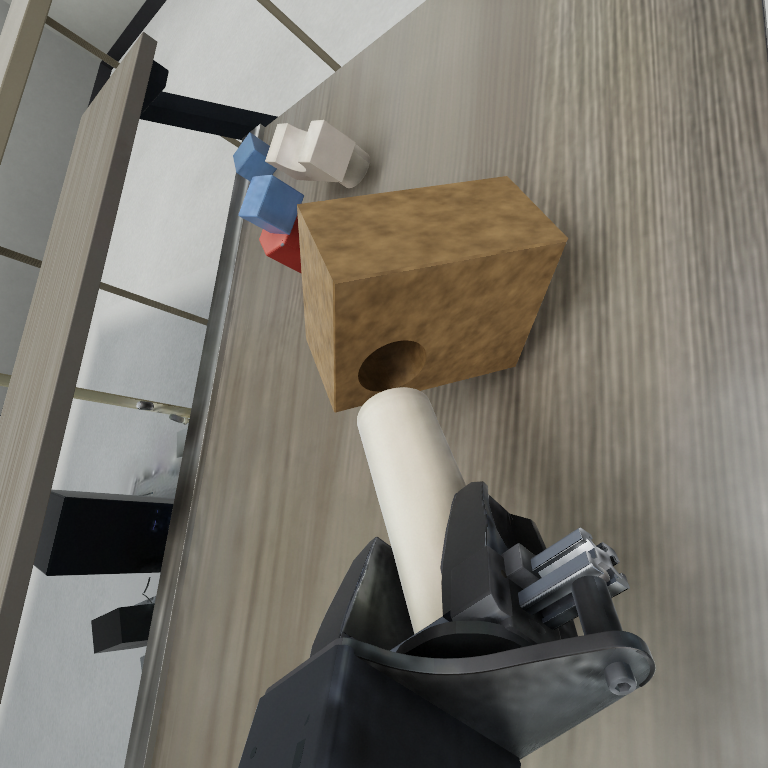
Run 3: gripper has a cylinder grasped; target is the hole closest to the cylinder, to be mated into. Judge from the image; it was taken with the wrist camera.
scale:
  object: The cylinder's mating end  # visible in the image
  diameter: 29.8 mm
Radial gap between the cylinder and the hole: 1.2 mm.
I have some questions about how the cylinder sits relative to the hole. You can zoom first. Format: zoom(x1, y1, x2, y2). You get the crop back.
zoom(130, 240, 480, 590)
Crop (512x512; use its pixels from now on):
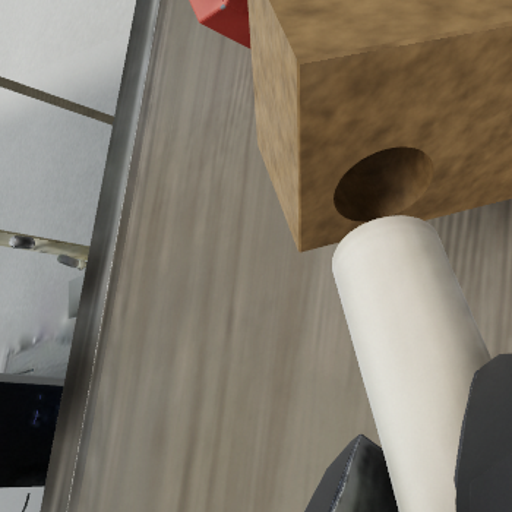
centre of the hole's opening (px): [384, 186]
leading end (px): [386, 253]
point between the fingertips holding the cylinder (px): [450, 428]
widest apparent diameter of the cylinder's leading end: 111 px
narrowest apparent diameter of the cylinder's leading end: 72 px
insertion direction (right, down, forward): [-0.35, -0.74, 0.58]
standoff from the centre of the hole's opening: 28 mm
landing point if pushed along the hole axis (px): [350, 177]
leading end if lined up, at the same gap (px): [421, 259]
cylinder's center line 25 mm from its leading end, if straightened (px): [422, 332]

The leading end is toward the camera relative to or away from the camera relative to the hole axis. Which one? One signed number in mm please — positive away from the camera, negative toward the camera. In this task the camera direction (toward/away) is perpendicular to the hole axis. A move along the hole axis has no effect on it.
-11

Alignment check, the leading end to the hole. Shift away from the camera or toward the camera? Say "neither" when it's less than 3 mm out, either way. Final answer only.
away

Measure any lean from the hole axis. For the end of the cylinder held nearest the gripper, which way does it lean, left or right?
left

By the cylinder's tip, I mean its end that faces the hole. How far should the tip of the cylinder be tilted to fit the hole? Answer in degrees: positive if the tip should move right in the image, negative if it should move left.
-4°

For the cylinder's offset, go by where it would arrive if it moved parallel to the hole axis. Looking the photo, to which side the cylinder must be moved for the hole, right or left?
Right

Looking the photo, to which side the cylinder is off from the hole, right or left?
Left

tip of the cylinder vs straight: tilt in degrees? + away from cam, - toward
+9°

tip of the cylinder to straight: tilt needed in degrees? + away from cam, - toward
-9°
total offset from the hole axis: 14 mm
